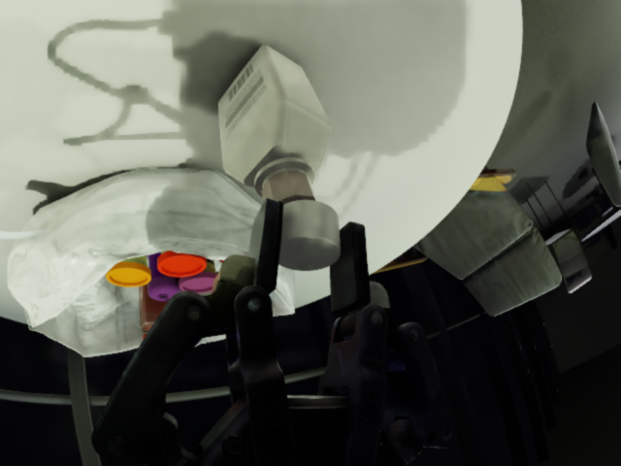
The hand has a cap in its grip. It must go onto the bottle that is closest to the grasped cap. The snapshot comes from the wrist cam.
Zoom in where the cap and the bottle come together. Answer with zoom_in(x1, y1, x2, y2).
zoom_in(240, 160, 380, 300)
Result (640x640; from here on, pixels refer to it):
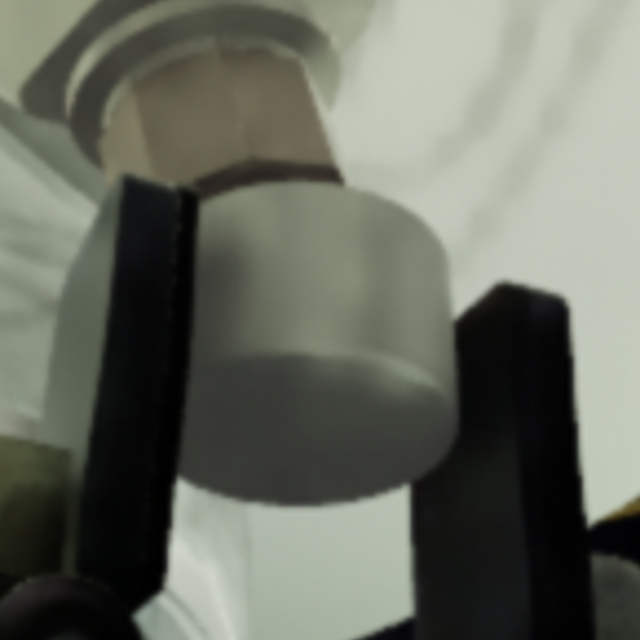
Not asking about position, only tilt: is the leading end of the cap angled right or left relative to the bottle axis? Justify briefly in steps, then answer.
Leading end at [299, 280]
10 mm back along its center line: [299, 365]
If it were straight, that would be at [325, 368]
The difference has a component of 24.4 px left
At about 10.44 px/mm, that's 24.4 / 10.44 = 2.3 mm
Its back end leans asin(2.3 / 10) = 13° that way, so its leading end points right
Final answer: right
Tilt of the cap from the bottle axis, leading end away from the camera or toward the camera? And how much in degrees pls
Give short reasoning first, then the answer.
If it were straight, the cap would be seen about 61° from end-on
It's seen about 54° from end-on
Its back end leans 61 - 54 = 7° toward the camera, so its leading end points away from the camera
Final answer: away, 7°
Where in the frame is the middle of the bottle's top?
[243, 234]
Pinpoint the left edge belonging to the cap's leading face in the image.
[152, 294]
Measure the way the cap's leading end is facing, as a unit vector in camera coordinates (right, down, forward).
[-0.01, -0.83, 0.56]
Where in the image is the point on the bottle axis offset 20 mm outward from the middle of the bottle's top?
[292, 409]
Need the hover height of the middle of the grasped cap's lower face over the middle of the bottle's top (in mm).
6.3 mm
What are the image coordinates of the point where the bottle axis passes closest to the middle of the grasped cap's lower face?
[258, 287]
